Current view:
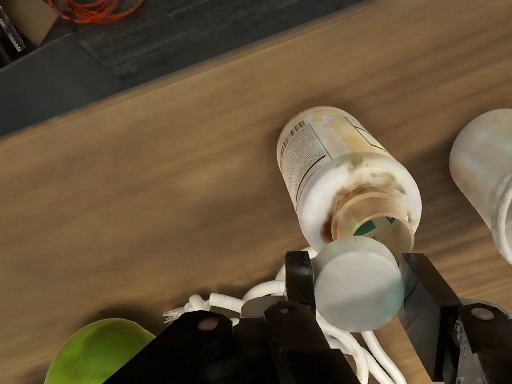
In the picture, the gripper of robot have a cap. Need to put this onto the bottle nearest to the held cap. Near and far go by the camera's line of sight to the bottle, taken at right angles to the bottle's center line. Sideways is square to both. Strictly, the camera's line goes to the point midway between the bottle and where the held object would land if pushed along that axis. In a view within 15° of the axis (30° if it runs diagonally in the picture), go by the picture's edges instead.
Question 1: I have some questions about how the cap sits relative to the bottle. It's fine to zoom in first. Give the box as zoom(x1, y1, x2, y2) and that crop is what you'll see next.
zoom(280, 180, 470, 370)
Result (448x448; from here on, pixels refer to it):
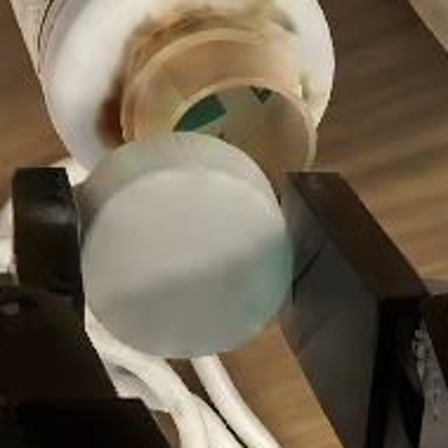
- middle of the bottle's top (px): (237, 152)
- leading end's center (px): (173, 226)
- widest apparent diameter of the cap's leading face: 210 px
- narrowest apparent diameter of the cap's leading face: 187 px
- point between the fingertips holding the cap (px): (166, 232)
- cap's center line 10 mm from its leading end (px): (184, 262)
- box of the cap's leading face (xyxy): [69, 130, 277, 318]
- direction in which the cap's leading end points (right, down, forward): [0.03, -0.30, 0.95]
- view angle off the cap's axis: 27°
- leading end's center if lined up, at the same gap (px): (244, 163)
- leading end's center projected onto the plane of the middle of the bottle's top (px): (167, 213)
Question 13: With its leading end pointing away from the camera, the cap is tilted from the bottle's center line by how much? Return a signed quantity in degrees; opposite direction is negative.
8
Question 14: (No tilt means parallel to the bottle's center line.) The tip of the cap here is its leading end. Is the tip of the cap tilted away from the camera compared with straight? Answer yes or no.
yes
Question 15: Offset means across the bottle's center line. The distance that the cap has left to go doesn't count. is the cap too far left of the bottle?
yes
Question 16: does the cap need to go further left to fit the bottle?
no
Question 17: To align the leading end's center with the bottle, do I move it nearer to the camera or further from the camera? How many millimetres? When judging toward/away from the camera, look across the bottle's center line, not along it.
3.7 mm nearer
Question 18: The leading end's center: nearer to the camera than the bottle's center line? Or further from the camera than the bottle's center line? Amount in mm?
3.7 mm further
